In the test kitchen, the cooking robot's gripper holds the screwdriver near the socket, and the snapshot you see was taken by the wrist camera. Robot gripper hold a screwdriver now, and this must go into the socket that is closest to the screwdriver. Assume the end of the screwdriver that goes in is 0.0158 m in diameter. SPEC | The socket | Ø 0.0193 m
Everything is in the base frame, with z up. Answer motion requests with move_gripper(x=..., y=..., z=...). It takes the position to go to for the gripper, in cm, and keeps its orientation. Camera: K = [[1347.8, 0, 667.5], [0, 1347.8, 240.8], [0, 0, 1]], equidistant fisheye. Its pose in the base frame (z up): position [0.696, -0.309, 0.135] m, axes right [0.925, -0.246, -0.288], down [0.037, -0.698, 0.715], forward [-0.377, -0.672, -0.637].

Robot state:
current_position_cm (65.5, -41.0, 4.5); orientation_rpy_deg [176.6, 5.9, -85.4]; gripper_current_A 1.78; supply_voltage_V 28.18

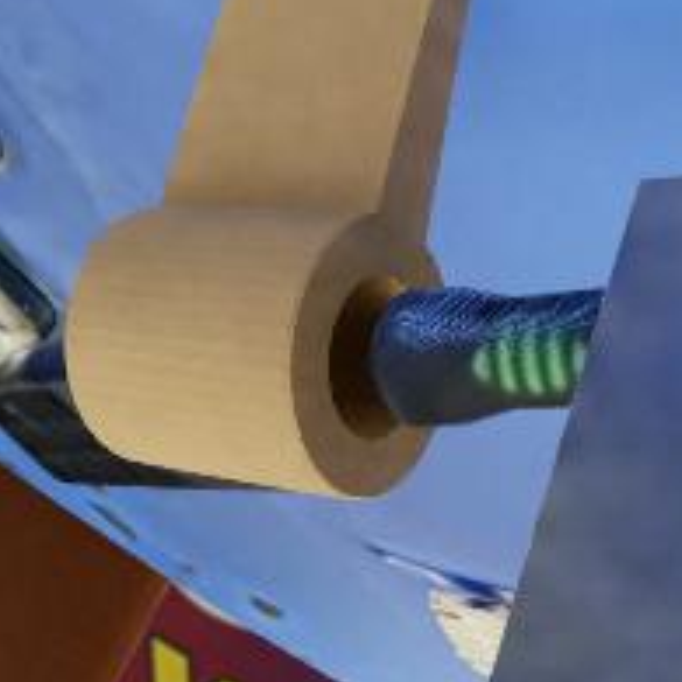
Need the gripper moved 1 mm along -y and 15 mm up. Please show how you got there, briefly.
Now at (65.5, -41.0, 4.5)
Move by (0.0, -0.1, 1.5)
x: 65.5 + 0.0 = 65.5
y: -41.0 - 0.1 = -41.1
z: 4.5 + 1.5 = 6.0
Answer: move_gripper(x=65.5, y=-41.1, z=6.0)
